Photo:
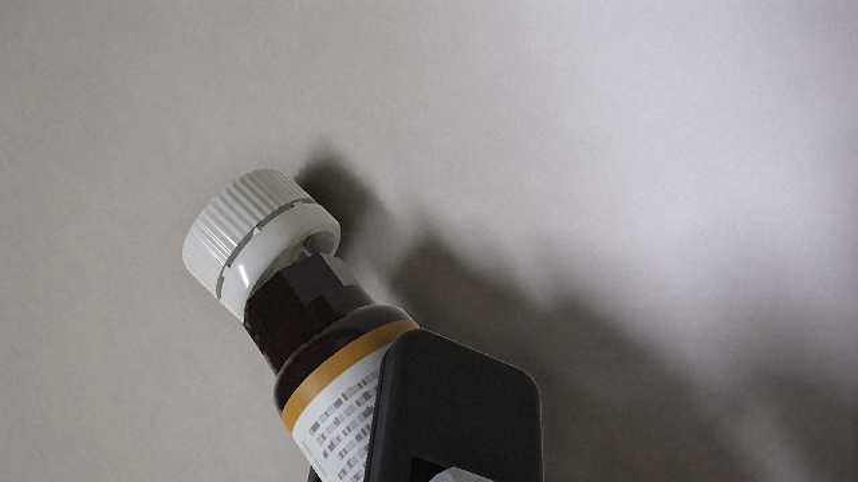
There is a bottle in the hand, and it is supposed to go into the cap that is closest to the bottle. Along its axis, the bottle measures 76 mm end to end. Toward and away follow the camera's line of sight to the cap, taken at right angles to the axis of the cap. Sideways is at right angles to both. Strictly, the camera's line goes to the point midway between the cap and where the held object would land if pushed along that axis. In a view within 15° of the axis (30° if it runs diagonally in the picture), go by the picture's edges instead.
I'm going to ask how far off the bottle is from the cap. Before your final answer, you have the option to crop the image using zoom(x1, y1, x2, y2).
zoom(120, 92, 510, 482)
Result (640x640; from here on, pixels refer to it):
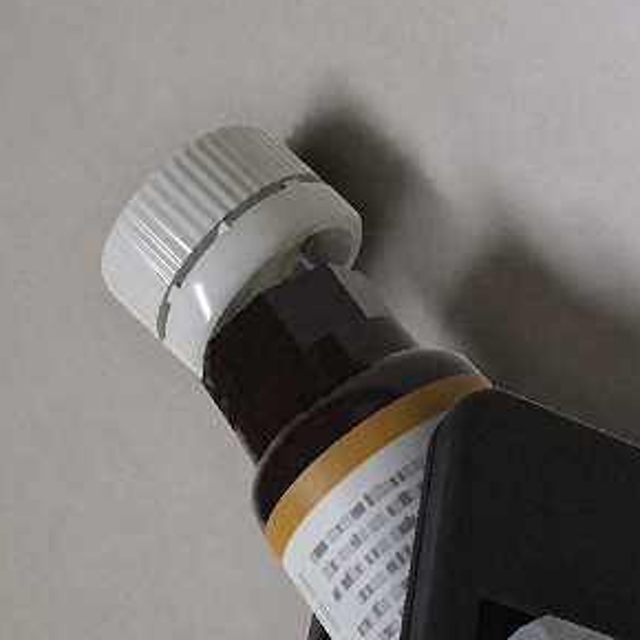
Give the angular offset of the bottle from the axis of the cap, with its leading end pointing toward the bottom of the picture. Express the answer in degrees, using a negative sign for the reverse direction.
-9.6
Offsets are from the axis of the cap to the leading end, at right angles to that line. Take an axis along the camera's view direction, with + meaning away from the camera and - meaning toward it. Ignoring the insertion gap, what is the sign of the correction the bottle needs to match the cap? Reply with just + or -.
+
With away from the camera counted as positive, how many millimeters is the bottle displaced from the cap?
-7.3 mm
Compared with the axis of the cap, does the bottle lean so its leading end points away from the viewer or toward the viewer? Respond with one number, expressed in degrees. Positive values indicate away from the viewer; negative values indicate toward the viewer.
+4.9
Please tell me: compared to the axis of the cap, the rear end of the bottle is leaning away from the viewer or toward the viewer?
toward
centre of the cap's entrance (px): (284, 298)
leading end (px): (282, 326)
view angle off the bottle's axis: 65.9°
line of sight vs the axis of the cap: 69.7°
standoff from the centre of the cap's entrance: 4.4 mm
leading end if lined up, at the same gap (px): (315, 327)
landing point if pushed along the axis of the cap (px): (250, 296)
